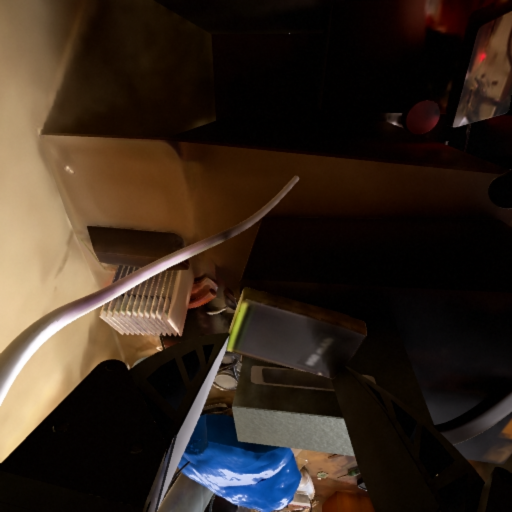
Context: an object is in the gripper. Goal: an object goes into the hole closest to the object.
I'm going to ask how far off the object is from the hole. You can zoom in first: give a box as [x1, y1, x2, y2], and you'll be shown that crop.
[140, 222, 430, 512]
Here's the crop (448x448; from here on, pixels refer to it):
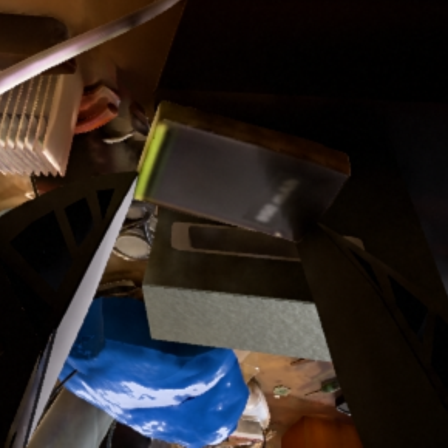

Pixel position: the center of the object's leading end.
[218, 215]

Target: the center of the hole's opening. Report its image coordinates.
[264, 243]

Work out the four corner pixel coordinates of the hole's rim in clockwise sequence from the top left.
[189, 225], [344, 238], [349, 263], [185, 247]

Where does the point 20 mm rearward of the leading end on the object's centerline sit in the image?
[234, 175]

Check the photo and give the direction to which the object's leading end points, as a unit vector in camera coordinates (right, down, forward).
[-0.19, 0.81, 0.56]

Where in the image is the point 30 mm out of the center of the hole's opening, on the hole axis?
[267, 189]

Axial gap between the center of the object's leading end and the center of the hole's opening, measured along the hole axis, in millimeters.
36.7 mm

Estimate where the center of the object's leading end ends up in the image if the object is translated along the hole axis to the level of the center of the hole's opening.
[220, 284]

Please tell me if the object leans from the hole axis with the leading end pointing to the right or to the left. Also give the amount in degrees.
left, 15°

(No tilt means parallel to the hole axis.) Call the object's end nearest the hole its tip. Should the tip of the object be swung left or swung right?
It should be swung right.

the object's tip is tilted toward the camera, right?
no

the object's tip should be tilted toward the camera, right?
yes

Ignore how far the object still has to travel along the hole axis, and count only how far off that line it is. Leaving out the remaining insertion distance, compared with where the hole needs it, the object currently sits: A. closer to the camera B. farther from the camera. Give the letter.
A

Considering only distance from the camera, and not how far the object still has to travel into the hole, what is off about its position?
It is too close to the camera

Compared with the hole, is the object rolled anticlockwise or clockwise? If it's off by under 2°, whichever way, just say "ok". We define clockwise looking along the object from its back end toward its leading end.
ok

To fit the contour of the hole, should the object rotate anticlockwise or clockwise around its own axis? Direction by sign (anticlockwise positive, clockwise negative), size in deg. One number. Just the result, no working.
-1

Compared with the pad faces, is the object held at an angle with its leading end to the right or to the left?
right
